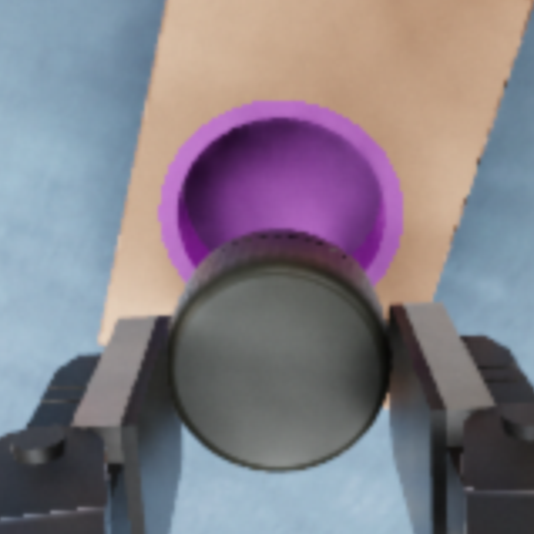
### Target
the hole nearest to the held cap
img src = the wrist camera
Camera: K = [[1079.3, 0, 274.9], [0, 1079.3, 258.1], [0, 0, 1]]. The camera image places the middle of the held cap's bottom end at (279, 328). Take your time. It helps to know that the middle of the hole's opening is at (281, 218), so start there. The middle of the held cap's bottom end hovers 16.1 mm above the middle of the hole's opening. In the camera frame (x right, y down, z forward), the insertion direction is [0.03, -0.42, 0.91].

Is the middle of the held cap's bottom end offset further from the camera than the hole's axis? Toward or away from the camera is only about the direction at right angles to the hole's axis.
Yes
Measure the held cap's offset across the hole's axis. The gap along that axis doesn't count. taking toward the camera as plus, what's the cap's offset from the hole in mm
-10.1 mm
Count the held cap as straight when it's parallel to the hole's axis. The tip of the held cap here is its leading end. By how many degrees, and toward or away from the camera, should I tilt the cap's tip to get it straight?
10 degrees, toward the camera.
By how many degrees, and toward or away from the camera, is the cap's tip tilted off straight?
10 degrees, away from the camera.
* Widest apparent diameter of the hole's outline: 209 px
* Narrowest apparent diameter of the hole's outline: 192 px
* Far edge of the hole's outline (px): (276, 310)
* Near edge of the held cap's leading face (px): (284, 228)
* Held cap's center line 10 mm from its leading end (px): (278, 353)
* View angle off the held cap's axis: 19°
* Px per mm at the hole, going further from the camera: 6.2
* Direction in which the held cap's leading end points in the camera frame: [0.02, -0.25, 0.97]
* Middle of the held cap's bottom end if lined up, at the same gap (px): (278, 263)
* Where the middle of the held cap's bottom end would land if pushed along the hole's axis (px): (281, 279)
